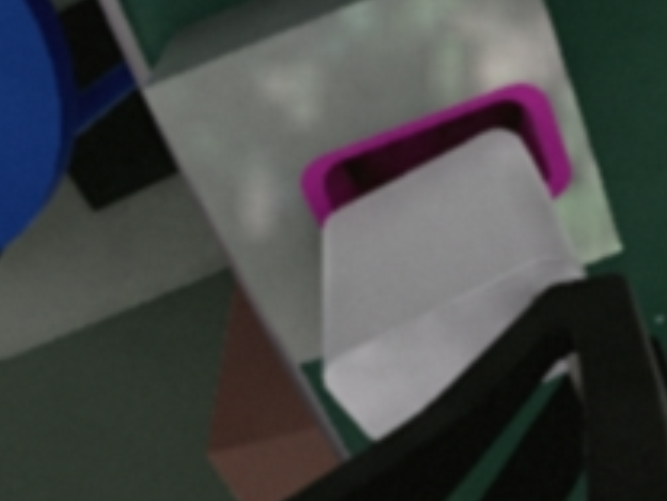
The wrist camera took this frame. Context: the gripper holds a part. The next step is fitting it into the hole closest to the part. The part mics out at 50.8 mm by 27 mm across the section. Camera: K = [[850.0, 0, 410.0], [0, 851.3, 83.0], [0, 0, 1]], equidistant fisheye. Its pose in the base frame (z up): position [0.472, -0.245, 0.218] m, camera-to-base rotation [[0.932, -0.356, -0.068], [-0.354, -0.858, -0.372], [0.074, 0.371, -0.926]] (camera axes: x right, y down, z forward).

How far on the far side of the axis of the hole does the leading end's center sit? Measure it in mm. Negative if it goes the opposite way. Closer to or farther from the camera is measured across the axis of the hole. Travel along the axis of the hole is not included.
5.1

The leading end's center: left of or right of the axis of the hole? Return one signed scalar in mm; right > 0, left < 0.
-1.9

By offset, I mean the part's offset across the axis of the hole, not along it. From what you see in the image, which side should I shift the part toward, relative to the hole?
The right

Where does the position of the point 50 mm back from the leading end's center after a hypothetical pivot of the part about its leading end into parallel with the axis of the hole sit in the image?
(465, 354)

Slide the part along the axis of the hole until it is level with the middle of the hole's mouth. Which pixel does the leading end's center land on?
(434, 200)

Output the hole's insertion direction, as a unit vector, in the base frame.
[0.00, 0.00, -1.00]

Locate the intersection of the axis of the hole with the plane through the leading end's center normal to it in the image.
(441, 195)

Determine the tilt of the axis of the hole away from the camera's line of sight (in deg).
29°

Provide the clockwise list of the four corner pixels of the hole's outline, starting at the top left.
(314, 169), (523, 91), (557, 189), (359, 261)

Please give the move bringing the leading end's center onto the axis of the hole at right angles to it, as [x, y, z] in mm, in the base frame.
[2.8, 4.7, 0.0]

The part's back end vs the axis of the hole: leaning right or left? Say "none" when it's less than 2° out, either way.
none

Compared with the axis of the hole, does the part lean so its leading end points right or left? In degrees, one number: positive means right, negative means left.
0

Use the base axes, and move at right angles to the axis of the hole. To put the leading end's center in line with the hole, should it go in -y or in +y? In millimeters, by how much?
+y, 4.7 mm

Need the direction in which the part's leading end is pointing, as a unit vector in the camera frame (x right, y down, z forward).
[-0.08, -0.38, 0.92]

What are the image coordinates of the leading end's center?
(437, 215)

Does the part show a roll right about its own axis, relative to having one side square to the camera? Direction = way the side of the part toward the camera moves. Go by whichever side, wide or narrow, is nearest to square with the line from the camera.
no

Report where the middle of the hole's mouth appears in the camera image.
(438, 180)

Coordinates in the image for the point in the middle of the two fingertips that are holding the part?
(606, 314)

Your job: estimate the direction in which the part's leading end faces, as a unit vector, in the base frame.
[0.00, 0.02, -1.00]

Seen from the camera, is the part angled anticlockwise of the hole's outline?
Yes

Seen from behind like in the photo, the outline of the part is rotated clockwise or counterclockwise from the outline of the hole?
counterclockwise

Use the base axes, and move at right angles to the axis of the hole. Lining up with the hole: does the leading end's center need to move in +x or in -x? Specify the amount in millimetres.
+x, 2.8 mm

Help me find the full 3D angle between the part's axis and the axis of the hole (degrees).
1°
